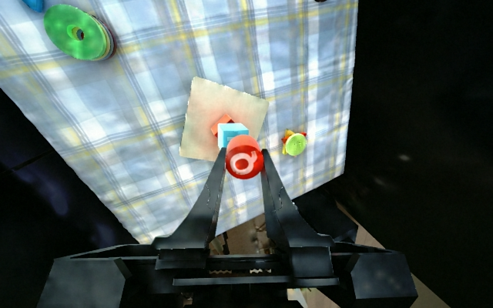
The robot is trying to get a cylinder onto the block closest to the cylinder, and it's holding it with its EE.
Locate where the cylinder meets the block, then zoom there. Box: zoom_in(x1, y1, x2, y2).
zoom_in(200, 80, 300, 180)
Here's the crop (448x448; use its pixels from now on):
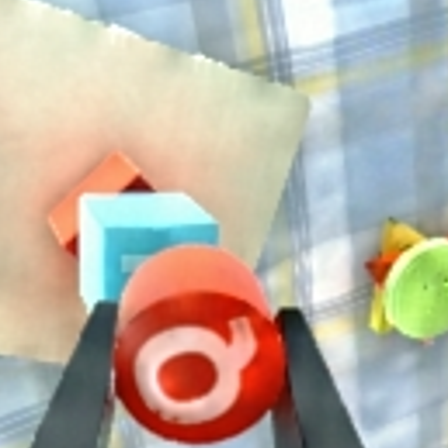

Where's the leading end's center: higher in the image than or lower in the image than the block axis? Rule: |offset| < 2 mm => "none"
Higher

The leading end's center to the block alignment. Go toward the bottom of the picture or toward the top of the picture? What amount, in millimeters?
3 mm down

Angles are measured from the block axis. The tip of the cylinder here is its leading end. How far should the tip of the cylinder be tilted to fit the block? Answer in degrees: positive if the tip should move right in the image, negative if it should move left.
-15°

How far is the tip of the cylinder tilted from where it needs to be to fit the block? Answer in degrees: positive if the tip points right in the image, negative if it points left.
+15°

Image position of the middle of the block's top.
(160, 282)

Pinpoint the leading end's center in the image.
(193, 313)

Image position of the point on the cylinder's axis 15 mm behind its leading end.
(196, 341)

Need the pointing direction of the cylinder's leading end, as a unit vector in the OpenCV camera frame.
[-0.06, -0.39, 0.92]

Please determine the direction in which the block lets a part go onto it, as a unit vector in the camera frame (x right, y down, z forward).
[-0.32, -0.41, 0.86]

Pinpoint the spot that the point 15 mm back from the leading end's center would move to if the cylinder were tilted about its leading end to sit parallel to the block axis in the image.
(216, 343)

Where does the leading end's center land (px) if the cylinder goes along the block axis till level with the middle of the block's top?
(159, 270)

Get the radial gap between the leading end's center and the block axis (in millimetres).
3
